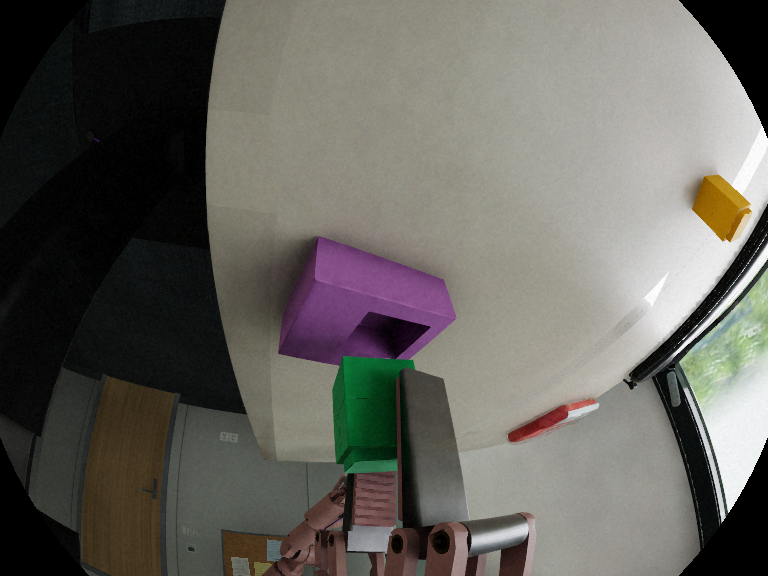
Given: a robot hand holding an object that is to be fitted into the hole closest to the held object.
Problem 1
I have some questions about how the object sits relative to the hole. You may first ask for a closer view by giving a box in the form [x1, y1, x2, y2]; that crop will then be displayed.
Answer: [270, 290, 500, 520]
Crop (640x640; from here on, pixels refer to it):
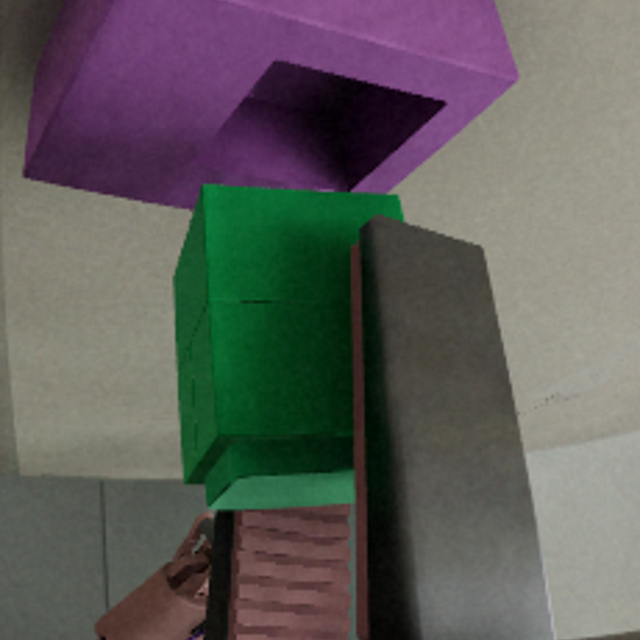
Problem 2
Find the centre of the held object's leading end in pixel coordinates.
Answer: (279, 239)
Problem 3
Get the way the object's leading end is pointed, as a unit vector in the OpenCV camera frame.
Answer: [-0.13, -0.68, 0.72]
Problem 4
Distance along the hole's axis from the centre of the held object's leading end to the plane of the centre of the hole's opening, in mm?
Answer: 17 mm
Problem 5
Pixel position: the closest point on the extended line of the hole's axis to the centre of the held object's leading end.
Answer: (328, 221)
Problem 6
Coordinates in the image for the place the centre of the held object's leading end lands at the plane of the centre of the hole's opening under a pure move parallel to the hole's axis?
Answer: (271, 155)
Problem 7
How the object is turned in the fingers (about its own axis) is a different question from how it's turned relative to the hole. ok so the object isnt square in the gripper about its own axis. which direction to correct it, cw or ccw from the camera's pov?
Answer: cw
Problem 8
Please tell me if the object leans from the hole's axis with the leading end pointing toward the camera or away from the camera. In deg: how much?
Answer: Away, 4.2 degrees
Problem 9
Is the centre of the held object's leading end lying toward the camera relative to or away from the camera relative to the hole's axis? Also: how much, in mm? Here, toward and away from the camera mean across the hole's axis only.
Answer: Away, 5 mm
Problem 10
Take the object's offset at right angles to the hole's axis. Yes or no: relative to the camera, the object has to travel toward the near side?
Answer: Yes
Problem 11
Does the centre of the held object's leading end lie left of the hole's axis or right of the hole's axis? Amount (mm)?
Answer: Left, 8 mm
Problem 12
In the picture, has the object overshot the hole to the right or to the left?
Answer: It has overshot to the left.
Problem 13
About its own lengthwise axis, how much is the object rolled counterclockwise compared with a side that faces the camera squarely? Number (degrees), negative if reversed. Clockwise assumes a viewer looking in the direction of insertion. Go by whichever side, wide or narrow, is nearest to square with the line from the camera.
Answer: -17.3
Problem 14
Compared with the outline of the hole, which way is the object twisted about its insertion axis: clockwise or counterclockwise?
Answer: It's twisted counterclockwise.
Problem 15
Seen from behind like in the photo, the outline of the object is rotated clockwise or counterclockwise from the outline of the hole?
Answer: counterclockwise
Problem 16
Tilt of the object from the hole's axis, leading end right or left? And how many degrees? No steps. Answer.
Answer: Left, 1.0 degrees
